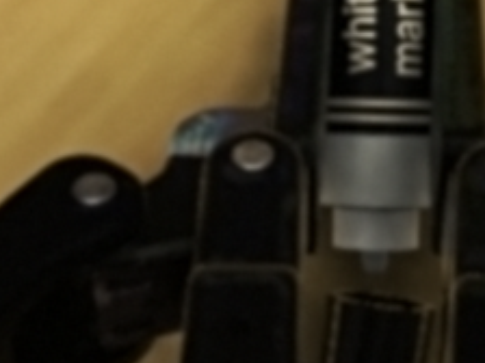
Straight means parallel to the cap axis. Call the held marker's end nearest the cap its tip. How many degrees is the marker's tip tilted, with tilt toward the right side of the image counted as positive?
7°
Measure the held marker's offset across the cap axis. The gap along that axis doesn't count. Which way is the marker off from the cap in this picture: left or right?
left
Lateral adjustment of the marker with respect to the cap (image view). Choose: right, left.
Right
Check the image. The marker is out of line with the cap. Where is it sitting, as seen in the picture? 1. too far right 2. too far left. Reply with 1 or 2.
2
